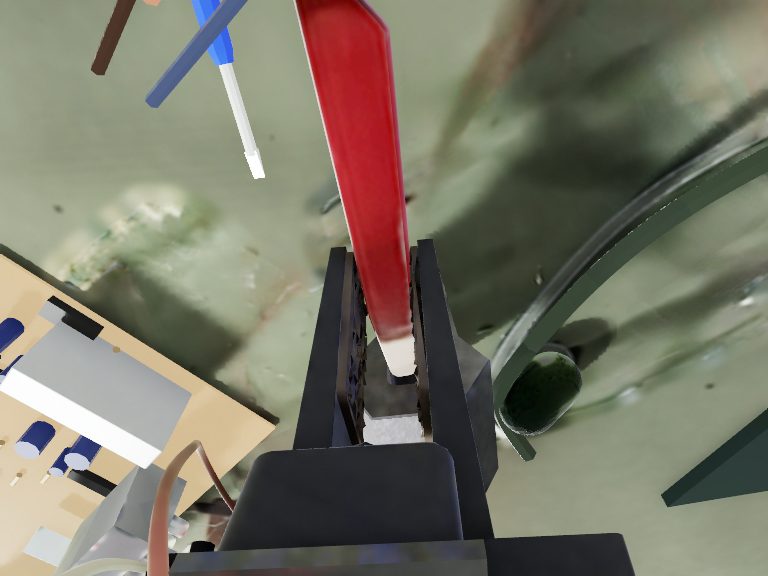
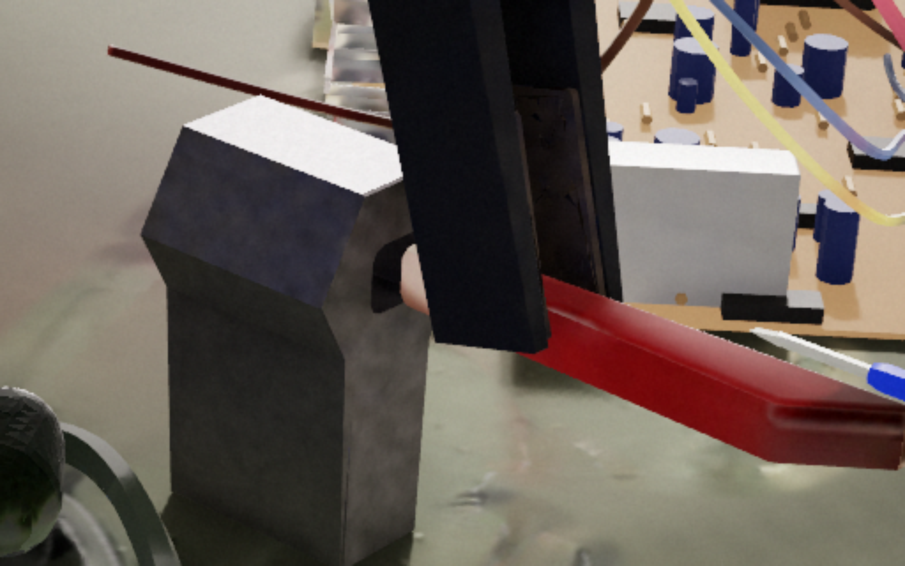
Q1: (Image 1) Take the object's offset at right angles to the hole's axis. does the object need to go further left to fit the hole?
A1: no

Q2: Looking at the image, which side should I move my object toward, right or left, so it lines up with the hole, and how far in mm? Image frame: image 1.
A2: Right, 2 mm

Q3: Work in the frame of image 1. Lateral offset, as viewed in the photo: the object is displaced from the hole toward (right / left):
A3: Left
